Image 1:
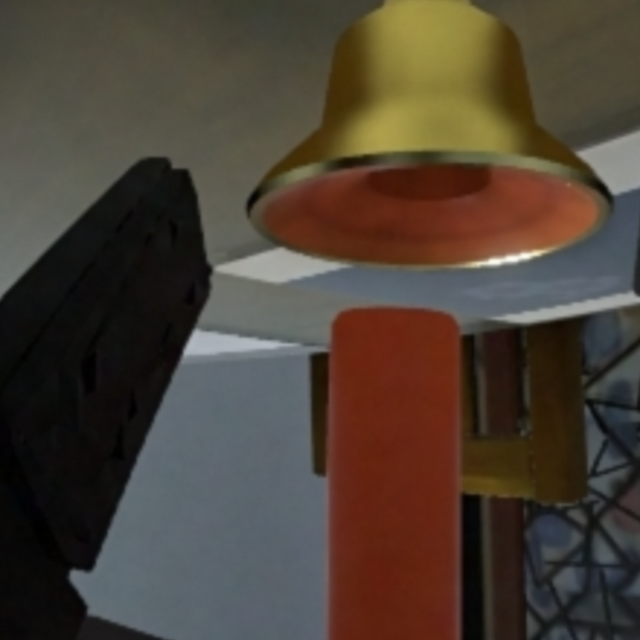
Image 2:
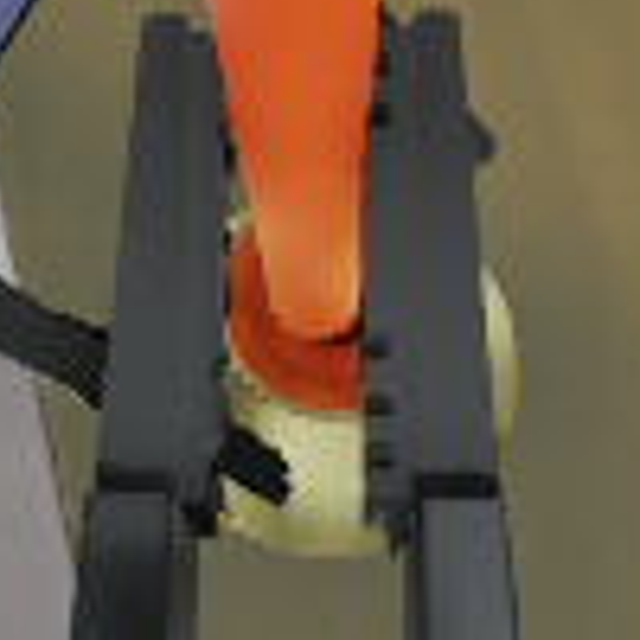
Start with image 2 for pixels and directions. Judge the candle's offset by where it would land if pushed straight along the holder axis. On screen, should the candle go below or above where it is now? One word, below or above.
above

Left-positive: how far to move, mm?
-3.1 mm
